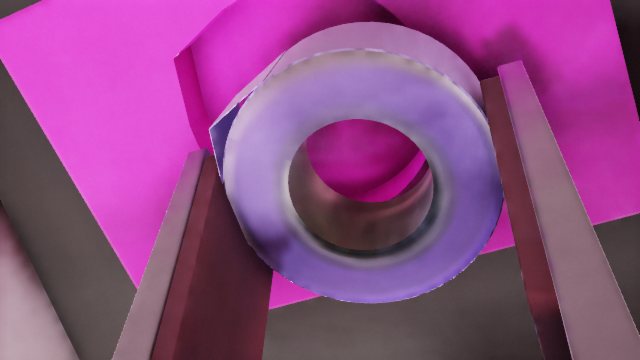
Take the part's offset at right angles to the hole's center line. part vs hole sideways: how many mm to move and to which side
12.6 mm, left
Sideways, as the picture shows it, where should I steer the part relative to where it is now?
Further left
